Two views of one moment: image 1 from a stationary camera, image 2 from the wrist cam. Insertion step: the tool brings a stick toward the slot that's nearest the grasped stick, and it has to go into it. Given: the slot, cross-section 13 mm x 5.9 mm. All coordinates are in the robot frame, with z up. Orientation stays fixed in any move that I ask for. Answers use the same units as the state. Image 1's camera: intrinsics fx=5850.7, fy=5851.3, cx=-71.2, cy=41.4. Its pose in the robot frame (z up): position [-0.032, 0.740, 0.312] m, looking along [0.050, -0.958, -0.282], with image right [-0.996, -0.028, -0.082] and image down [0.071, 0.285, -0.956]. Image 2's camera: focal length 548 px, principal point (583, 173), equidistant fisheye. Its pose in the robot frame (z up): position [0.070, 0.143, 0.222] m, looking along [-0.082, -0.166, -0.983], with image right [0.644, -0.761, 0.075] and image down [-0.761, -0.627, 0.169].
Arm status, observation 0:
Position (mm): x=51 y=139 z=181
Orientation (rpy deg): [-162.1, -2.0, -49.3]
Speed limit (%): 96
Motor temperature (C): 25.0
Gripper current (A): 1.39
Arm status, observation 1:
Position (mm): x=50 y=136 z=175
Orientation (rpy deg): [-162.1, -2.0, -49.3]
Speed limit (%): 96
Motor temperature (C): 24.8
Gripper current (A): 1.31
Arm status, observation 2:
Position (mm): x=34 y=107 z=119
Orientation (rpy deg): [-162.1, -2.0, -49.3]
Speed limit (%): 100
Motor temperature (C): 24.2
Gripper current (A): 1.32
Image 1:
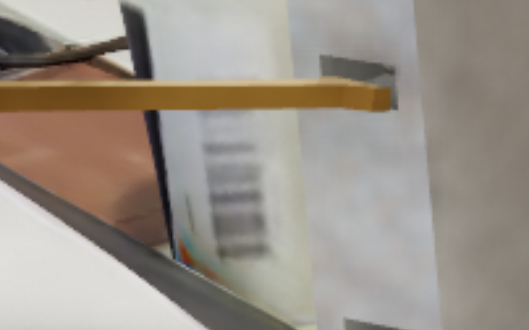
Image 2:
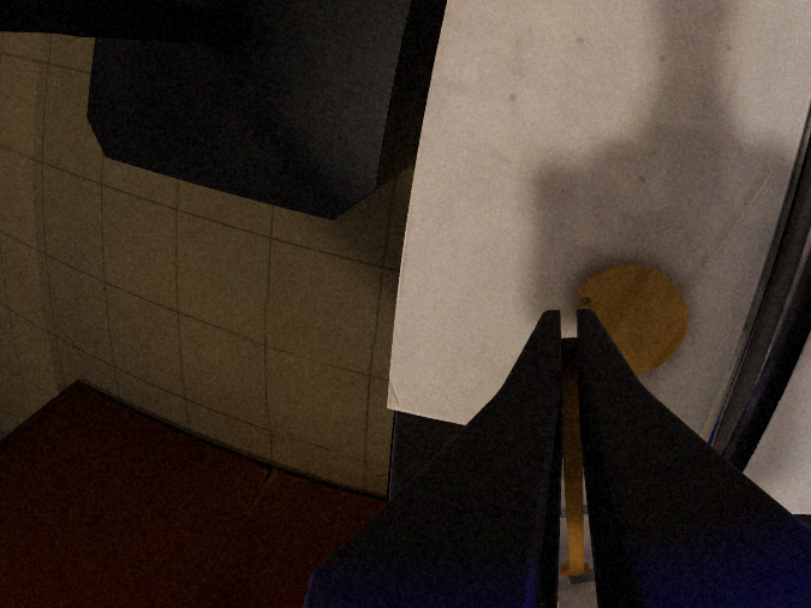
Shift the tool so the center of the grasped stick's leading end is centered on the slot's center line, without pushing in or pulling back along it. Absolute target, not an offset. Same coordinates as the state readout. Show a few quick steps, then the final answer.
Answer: Now at x=34 y=107 z=119
Move by x=3 y=-2 z=0
x: 34 + 3 = 37
y: 107 - 2 = 105
z: 119 + 0 = 119
=> x=37 y=105 z=119
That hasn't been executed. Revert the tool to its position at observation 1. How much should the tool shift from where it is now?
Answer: x=16 y=29 z=56
